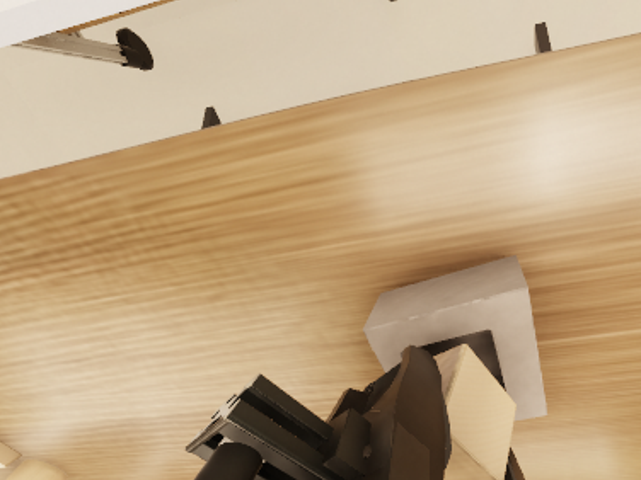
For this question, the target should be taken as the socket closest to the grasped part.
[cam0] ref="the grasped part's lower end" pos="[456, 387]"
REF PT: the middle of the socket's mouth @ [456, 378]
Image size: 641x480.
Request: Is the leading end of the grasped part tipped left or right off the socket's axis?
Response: right

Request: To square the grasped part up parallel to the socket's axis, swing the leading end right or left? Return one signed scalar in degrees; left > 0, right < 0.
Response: 13

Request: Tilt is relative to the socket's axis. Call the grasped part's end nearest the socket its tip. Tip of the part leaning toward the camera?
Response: Yes

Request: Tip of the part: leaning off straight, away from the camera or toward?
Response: Toward

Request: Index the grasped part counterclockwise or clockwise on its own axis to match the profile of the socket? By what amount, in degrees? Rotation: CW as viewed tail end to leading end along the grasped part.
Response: 20° clockwise

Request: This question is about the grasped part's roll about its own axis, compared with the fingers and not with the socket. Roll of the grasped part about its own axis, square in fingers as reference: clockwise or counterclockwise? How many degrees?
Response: 0°

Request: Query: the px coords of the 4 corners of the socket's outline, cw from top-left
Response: [396, 351], [490, 328], [509, 403], [428, 418]

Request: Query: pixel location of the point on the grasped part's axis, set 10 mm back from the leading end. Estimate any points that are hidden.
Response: [449, 410]

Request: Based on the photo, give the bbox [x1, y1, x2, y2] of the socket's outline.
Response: [396, 328, 509, 418]

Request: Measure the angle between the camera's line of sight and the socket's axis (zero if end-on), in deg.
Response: 38

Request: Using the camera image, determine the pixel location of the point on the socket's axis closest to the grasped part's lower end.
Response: [455, 386]
